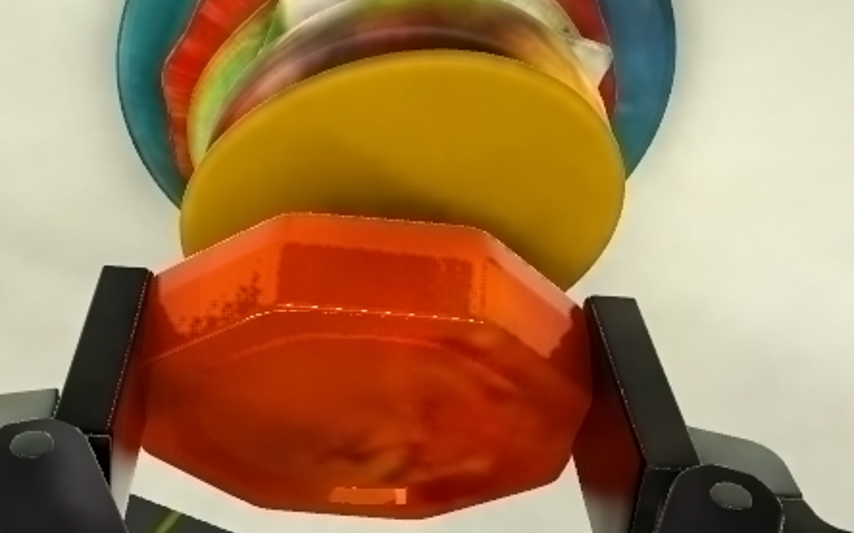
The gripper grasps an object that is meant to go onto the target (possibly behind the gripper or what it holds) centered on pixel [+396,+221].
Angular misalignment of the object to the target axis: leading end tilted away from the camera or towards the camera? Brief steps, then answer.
If it were straight, the object would be seen about 45° from end-on
It's seen about 60° from end-on
Its back end leans 60 - 45 = 15° away from the camera, so its leading end points towards the camera
So: towards
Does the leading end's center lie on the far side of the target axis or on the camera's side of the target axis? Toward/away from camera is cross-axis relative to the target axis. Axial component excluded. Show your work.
Leading end at [361, 336], target at [396, 221]
Gap along the axis ≈ 21.0 mm
Pushed straight on, it lands at [359, 241]
Its miss has a component of 18.9 px away from the camera
Scale that way ≈ 4.8 px/mm
Offset = 18.9 / 4.8 = 3.9 mm
So: far side
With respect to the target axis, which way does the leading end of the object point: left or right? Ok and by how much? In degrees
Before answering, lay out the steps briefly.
Leading end at [361, 336]
10 mm back along its center line: [359, 397]
If it were straight, that would be at [361, 387]
The difference has a component of 3.1 px left
At about 7.11 px/mm, that's 3.1 / 7.11 = 0.4 mm
Its back end leans asin(0.4 / 10) = 2° that way, so its leading end points right
So: right, 2°
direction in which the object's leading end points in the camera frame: [0.05, -0.78, 0.62]
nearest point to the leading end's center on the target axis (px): [401, 315]
